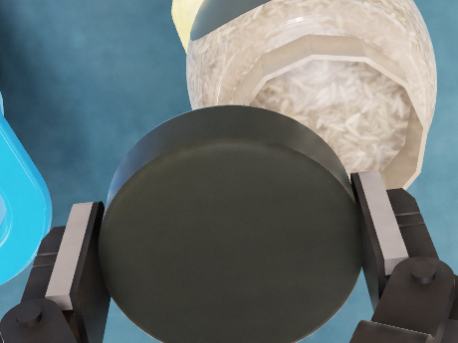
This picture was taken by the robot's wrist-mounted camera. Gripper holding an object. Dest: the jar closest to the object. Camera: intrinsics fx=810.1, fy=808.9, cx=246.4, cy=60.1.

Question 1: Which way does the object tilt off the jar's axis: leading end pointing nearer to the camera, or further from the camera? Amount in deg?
Nearer, 1°
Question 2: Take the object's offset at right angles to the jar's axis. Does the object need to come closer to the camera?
Yes.
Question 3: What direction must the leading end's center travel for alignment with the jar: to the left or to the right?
Right
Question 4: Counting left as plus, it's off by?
28.8 mm
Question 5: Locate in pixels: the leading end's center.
[230, 211]
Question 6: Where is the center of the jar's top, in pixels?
[329, 145]
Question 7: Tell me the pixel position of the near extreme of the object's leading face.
[211, 103]
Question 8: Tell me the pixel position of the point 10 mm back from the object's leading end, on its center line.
[231, 234]
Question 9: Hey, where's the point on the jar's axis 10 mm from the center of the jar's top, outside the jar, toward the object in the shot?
[333, 162]
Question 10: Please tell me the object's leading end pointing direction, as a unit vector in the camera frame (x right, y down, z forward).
[-0.03, -0.40, 0.91]
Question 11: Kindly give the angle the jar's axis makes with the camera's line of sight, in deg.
29°
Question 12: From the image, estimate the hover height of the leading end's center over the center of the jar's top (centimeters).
2.36 cm
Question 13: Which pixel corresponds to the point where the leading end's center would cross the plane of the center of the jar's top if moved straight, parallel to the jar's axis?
[229, 165]
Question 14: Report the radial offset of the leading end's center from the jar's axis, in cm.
2.88 cm
